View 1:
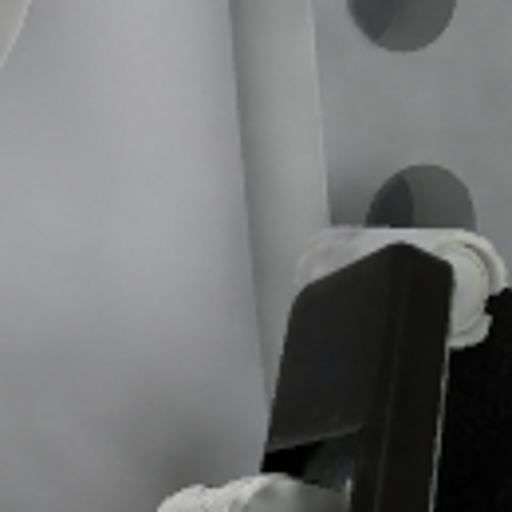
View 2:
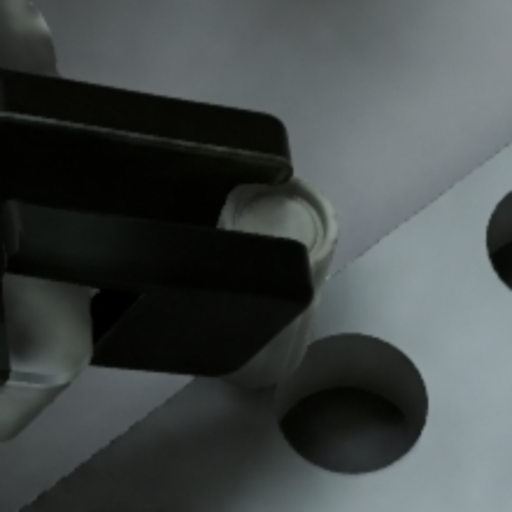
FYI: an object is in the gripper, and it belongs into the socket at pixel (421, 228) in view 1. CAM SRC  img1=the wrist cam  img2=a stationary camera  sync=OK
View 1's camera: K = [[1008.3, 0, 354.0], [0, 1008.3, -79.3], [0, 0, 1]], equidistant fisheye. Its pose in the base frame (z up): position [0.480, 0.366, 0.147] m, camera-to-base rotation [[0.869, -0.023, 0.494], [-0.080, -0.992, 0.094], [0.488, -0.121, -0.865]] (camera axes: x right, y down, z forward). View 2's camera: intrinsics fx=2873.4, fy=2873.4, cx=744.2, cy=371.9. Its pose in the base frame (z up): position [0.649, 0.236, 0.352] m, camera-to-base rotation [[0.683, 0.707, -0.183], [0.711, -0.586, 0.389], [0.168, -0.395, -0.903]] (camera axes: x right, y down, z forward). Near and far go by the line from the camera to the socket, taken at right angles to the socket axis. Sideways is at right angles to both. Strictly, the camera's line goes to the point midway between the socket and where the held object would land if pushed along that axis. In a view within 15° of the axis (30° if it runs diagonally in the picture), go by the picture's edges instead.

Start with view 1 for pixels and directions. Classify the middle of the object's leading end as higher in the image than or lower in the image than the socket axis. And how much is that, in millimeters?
Lower, 10.0 mm

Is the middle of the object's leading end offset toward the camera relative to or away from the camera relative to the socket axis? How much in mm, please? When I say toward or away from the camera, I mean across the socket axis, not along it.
Toward, 11.0 mm

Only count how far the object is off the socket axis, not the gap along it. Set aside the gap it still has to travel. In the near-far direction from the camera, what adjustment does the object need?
Move it farther from the camera.

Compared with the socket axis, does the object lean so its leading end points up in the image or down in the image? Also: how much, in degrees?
Down, 8°

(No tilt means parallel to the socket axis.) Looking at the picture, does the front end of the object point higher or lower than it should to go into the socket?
lower
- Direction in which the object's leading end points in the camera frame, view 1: [-0.49, 0.25, 0.83]
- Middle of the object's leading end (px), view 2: x=248, y=336
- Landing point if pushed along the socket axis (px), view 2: x=248, y=340
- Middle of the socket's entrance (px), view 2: x=351, y=402
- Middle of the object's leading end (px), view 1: x=339, y=278
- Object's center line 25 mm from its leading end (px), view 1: x=446, y=288
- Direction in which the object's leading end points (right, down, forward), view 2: [-0.28, 0.45, 0.85]
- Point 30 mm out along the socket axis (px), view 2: x=363, y=299
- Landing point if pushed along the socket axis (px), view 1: x=335, y=277

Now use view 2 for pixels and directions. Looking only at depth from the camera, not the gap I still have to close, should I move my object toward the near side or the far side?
Toward the near side.

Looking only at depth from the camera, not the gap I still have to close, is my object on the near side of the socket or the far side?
It's on the far side.
